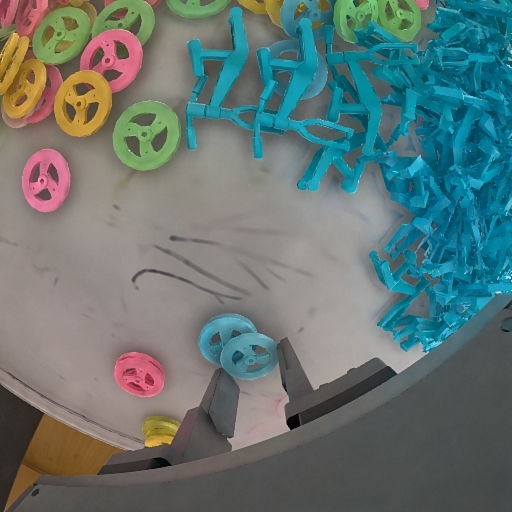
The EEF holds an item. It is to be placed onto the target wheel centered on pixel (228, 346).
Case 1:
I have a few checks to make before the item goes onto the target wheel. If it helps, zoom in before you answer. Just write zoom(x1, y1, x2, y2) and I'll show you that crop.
zoom(170, 290, 330, 450)
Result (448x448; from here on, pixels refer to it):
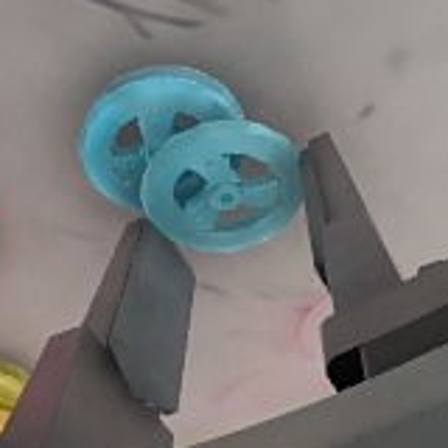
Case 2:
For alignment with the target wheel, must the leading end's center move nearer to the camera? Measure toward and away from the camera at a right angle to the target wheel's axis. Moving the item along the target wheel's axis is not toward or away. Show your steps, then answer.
Leading end at [223, 181], target wheel at [163, 157]
Gap along the axis ≈ 0.7 mm
Pushed straight on, it lands at [223, 178]
Its miss has a component of 29.0 px further from the camera
Scale that way ≈ 4.09 px/mm
Offset = 29.0 / 4.09 = 7.1 mm
Answer: Yes
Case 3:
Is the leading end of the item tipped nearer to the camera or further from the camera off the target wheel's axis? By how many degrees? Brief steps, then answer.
If it were straight, the item would be seen about 41° from end-on
It's seen about 41° from end-on
Its rear end leans 41 - 41 = 0°
Answer: 0 degrees
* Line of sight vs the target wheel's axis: 39 degrees
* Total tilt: 1 degree
